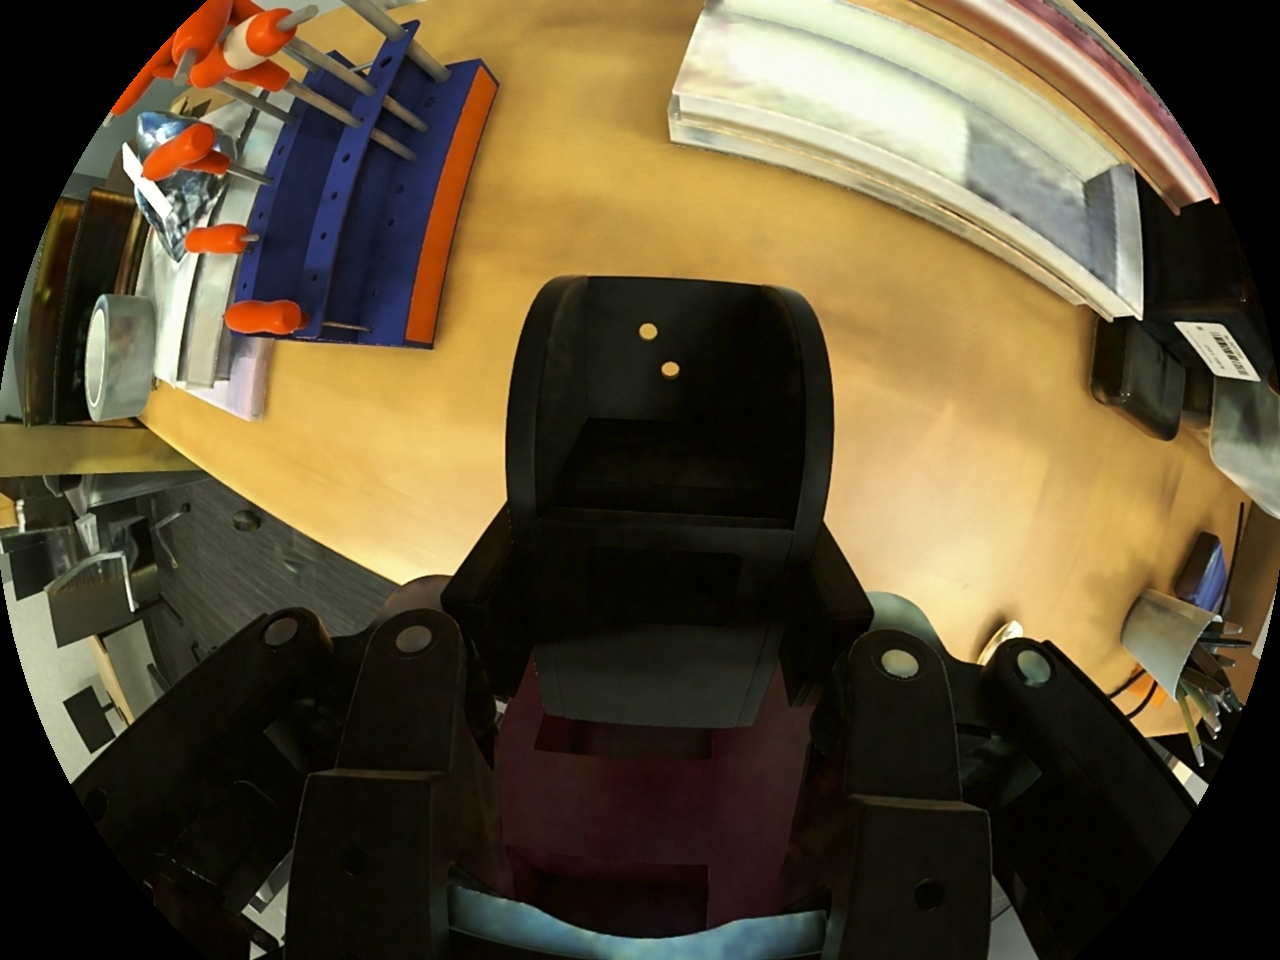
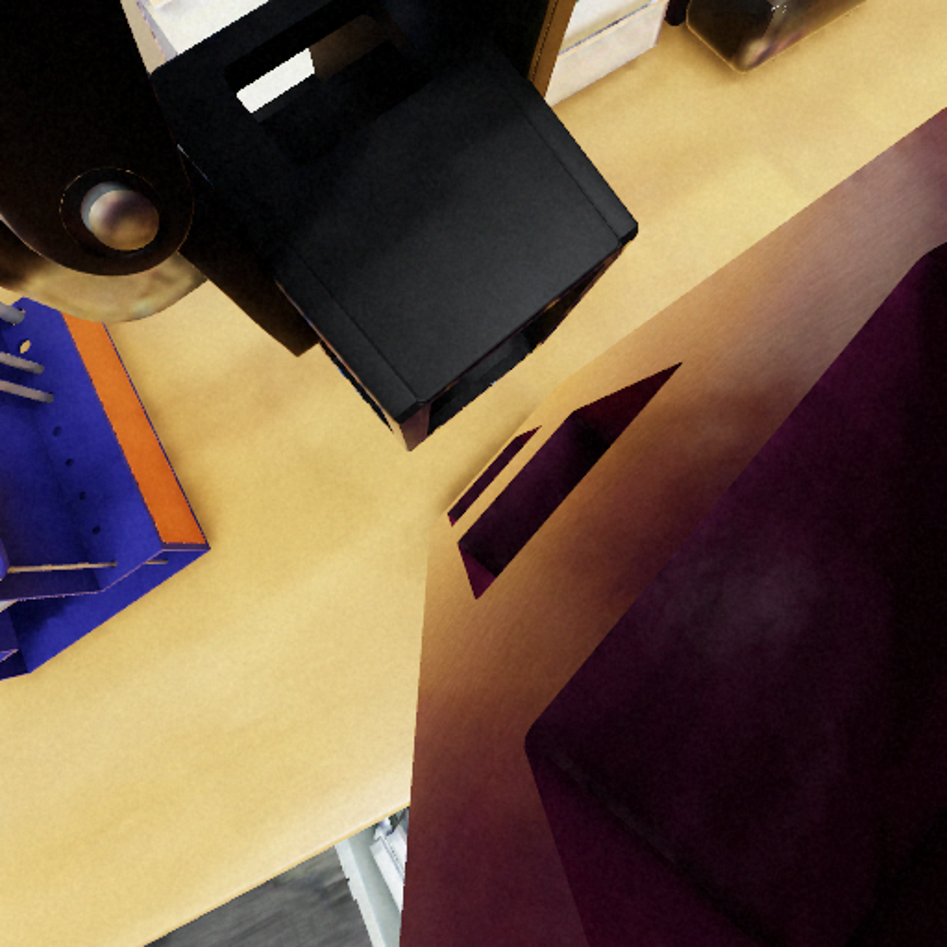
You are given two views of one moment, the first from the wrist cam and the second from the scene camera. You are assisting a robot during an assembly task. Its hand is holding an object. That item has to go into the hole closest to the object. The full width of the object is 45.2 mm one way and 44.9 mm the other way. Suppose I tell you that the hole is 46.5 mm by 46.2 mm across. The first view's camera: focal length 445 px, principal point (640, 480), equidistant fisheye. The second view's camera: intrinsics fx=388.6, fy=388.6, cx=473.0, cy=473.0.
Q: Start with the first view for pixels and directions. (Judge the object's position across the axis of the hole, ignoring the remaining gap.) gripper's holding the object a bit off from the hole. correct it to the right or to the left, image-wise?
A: to the left
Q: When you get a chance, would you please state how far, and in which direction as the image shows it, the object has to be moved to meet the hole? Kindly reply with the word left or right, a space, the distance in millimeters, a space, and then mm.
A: left 7.9 mm
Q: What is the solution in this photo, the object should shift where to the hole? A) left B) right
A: A
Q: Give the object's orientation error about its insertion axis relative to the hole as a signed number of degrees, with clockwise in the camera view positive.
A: -2°
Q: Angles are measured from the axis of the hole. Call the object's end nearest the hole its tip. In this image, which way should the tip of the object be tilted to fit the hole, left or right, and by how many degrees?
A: Right, 8 degrees
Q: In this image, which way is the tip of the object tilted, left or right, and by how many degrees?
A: Left, 8 degrees
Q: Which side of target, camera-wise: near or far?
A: Near.
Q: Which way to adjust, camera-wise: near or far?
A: Far.
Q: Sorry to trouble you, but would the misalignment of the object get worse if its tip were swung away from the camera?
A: Yes
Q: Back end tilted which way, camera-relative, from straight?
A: Toward the camera.
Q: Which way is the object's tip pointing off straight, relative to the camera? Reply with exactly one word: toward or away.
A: away
